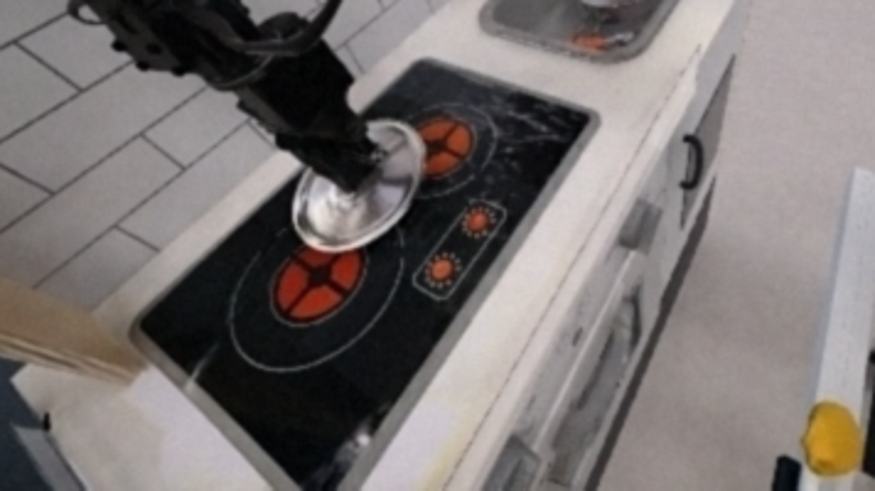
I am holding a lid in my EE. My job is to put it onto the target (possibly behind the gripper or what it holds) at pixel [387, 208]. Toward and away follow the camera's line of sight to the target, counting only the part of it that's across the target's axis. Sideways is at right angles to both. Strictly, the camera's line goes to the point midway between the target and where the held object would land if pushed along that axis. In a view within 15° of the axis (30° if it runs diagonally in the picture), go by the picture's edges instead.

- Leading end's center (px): (361, 181)
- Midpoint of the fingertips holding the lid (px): (359, 175)
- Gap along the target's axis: 15 mm
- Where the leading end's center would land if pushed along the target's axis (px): (371, 193)
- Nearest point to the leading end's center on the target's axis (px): (377, 197)
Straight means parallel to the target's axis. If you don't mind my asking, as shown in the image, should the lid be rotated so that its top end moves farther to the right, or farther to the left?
Its top end should move 10° farther to the right.
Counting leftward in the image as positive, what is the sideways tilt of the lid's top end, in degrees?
10°
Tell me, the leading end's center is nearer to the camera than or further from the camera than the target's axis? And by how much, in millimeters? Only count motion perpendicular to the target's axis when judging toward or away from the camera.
Unclear from this view: somewhere between 16 mm further and 26 mm further. I'd look again from closer, or from another side.
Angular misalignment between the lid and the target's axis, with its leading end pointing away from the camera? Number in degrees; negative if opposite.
0
